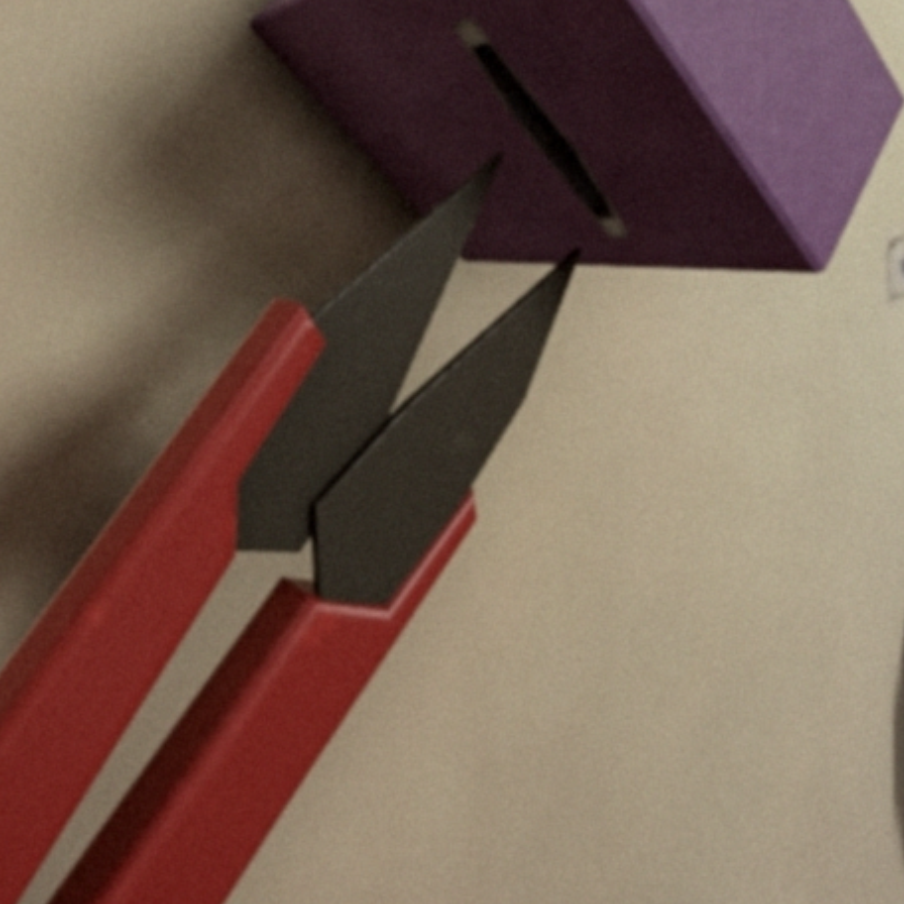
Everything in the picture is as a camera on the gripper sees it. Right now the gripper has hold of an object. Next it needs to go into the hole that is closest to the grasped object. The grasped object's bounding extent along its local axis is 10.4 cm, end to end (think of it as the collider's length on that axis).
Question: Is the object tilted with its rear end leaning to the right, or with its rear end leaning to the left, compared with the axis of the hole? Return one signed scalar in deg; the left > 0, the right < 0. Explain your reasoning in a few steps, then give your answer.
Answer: Leading end at [541, 201]
50 mm back along its center line: [150, 766]
If it were straight, that would be at [157, 771]
The difference has a component of 8.3 px to the left
At about 15.81 px/mm, that's 8.3 / 15.81 = 0.5 mm
Its rear end leans asin(0.5 / 50) = 1° that way, so its leading end points to the right
Answer: 1

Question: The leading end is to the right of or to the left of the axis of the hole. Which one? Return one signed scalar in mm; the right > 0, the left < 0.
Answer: 2.8

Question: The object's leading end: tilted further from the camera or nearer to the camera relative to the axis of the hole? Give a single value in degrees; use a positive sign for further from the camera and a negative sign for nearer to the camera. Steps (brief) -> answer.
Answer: If it were straight, the object would be seen about 61° from end-on
It's seen about 61° from end-on
Its rear end leans 61 - 61 = 0°
Answer: 0

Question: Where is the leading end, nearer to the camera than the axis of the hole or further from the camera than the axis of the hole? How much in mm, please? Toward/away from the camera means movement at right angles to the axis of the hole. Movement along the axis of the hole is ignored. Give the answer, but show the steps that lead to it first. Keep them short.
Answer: Leading end at [541, 201], hole at [547, 136]
Gap along the axis ≈ 3.7 mm
Pushed straight in, it lands at [562, 171]
Its miss has a component of 21.0 px further from the camera
Scale that way ≈ 6.04 px/mm
Offset = 21.0 / 6.04 = 3.5 mm
Answer: further, 3.5 mm
